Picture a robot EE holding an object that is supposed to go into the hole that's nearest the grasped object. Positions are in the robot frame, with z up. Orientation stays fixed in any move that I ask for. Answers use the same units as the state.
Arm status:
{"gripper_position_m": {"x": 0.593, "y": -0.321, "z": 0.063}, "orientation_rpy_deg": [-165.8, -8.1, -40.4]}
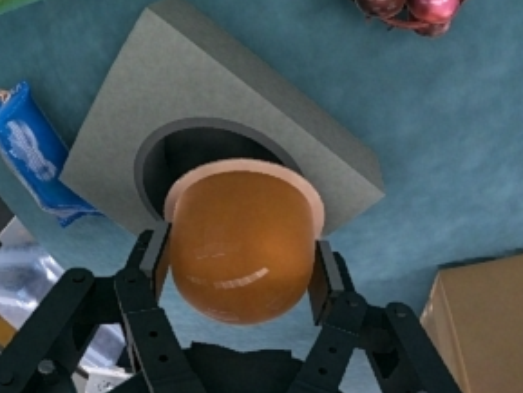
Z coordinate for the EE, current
0.063 m
